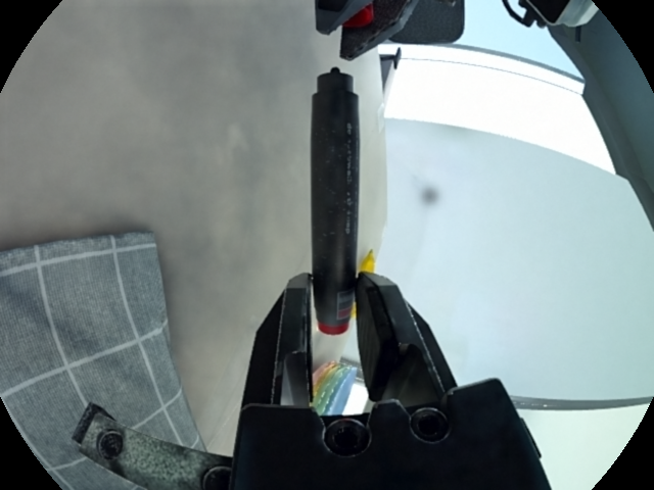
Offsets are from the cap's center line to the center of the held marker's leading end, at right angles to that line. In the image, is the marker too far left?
Yes

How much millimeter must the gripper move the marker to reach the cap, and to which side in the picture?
3.3 mm to the right

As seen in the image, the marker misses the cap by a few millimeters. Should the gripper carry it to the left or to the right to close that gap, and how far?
To the right, 3.3 mm

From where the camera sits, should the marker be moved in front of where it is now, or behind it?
in front

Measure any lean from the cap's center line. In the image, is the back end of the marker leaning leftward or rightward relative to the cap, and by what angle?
Rightward, 5.1°

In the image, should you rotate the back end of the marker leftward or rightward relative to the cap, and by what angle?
Leftward, 5.1°
